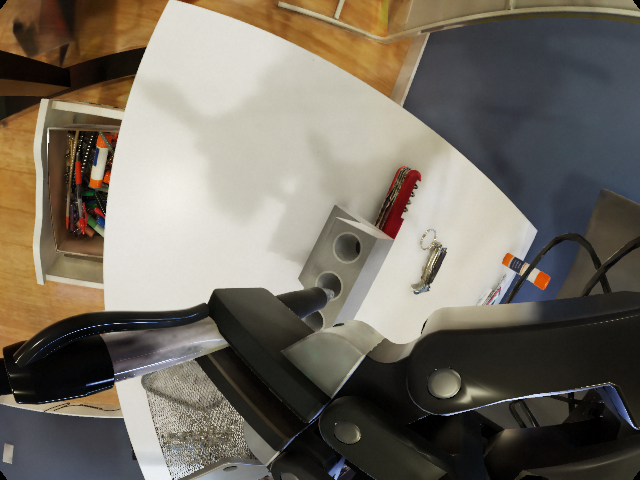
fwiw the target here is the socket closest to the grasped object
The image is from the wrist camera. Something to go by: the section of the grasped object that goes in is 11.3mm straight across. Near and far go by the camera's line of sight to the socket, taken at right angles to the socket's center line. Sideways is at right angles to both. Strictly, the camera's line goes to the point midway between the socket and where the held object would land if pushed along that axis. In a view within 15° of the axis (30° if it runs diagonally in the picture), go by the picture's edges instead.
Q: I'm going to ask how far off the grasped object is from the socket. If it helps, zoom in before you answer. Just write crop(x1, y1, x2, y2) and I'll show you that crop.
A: crop(270, 250, 370, 350)
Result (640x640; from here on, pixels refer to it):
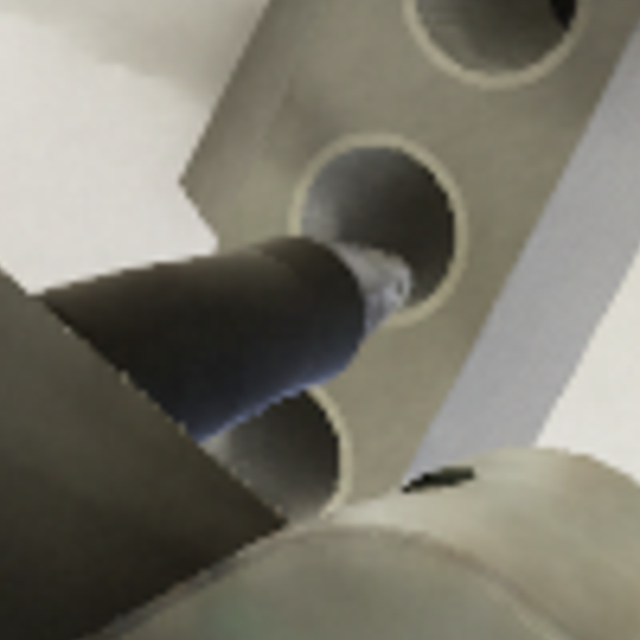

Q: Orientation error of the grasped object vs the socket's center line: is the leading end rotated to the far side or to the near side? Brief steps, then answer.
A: If it were straight, the grasped object would be seen about 27° from end-on
It's seen about 22° from end-on
Its tail end leans 27 - 22 = 5° to the near side, so its leading end points to the far side
Answer: far side

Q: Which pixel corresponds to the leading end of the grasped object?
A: [388, 278]

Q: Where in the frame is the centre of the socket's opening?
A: [377, 230]

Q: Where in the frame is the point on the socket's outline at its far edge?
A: [305, 254]

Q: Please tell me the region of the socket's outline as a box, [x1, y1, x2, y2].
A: [301, 145, 455, 314]

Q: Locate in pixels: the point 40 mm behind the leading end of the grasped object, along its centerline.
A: [164, 355]

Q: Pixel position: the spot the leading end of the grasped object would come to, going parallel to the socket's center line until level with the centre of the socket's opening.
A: [391, 277]

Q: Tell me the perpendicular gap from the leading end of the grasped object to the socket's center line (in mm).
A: 4.1 mm
